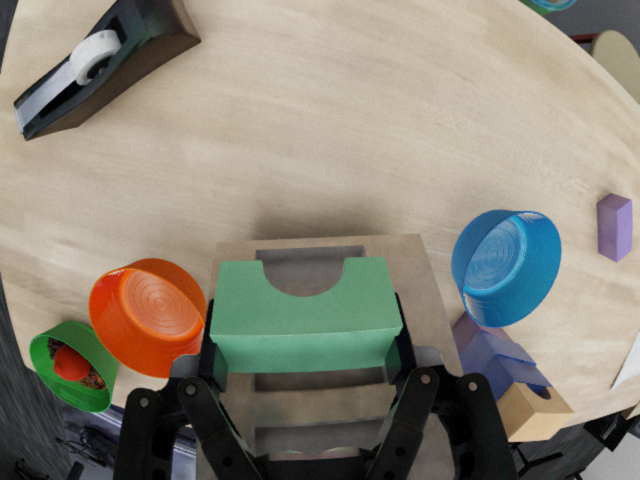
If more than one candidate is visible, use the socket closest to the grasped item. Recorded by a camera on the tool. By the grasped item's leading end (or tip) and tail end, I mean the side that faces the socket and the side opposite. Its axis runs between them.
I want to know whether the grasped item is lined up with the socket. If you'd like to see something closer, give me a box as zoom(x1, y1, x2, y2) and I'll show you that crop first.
zoom(190, 220, 450, 480)
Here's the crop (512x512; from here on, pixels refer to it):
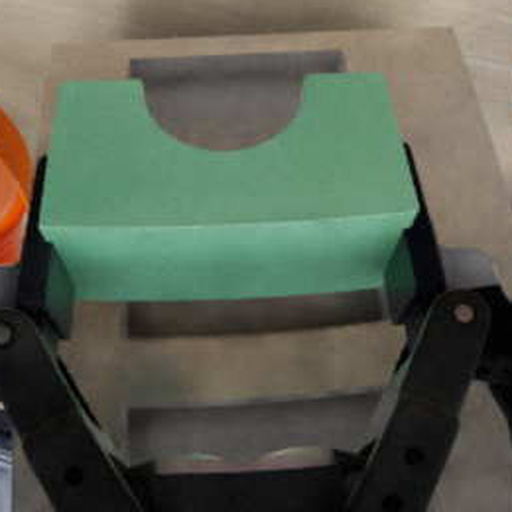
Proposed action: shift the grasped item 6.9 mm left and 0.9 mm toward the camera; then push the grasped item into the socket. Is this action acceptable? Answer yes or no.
No. That move goes the wrong way. Tilt the grasped item's tail end 5.0° toward the camera, pivoting on its leading end. Shift the grasped item 6.9 mm right and 0.9 mm toward the camera. Then slide it straight in.
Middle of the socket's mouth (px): (252, 266)
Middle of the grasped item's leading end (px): (227, 231)
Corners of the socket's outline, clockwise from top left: (121, 209), (371, 194), (394, 320), (118, 338)
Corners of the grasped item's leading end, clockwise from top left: (88, 171), (359, 161), (384, 289), (76, 302)
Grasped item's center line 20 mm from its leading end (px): (225, 189)
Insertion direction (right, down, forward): [-0.02, 0.65, 0.76]
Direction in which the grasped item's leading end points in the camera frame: [-0.02, 0.71, 0.70]
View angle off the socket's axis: 19.9°
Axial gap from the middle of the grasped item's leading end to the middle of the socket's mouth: 24.2 mm
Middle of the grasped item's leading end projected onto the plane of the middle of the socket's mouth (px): (228, 263)
